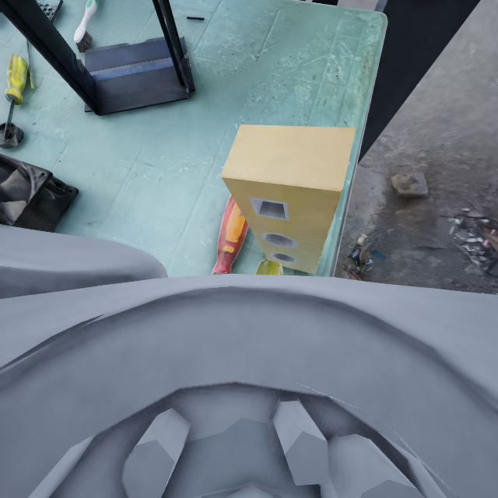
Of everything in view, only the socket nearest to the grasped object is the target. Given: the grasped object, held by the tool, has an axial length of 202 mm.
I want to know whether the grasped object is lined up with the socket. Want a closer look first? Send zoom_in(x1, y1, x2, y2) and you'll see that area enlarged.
zoom_in(240, 210, 340, 310)
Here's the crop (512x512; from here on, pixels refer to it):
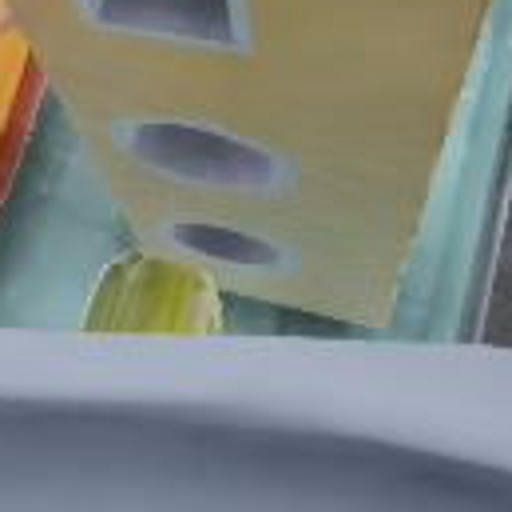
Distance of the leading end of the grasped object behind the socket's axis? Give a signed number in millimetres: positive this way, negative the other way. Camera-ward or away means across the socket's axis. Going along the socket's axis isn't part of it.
10
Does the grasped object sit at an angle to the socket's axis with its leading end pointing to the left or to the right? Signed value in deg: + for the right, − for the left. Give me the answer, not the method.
1
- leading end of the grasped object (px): [167, 269]
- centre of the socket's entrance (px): [199, 156]
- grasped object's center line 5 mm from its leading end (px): [158, 301]
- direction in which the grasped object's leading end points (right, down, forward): [0.31, -0.91, 0.28]
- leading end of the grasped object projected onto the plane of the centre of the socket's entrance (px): [193, 176]
